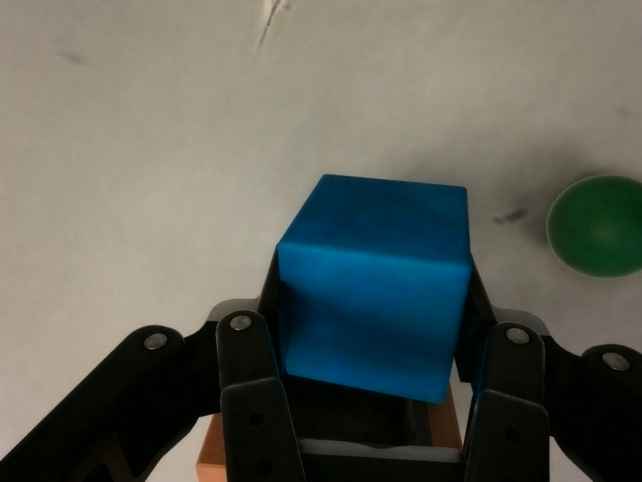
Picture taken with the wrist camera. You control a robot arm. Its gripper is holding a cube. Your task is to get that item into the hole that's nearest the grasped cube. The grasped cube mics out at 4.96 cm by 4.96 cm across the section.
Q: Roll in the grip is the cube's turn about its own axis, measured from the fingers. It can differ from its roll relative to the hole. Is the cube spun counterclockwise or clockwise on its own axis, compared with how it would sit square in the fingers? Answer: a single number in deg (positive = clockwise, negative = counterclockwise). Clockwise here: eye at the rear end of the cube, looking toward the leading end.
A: 10

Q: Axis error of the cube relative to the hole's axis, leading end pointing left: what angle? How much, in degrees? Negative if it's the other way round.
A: -1

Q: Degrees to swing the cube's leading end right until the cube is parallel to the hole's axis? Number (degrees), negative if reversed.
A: -1

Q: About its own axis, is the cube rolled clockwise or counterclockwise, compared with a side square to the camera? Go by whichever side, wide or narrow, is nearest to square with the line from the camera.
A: Clockwise

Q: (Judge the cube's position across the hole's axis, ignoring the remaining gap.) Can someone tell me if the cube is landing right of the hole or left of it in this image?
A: It's landing right of it.

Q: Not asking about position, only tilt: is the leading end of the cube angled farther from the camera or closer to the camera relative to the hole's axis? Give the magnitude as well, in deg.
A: Closer, 1 degree

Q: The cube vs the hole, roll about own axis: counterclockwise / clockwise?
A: Clockwise

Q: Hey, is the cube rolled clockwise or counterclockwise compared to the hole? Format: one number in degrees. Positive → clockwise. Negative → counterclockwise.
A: 10

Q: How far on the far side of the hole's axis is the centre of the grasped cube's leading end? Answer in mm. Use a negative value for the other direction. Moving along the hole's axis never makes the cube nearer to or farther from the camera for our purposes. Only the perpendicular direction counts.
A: 4.3

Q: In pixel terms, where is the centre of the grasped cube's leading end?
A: (373, 336)

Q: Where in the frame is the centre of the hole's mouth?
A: (337, 375)

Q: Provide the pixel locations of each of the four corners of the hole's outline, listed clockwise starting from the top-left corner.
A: (278, 321), (404, 329), (417, 447), (250, 433)

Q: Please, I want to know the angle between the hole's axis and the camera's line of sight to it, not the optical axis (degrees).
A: 42 degrees

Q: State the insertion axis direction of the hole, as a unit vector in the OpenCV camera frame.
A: [-0.01, 0.85, 0.52]

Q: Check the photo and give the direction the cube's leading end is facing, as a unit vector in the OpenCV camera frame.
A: [0.01, 0.86, 0.51]

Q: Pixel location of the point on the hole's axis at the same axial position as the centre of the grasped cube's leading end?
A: (338, 342)

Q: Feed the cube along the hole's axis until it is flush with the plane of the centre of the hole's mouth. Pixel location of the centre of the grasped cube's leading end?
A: (370, 369)
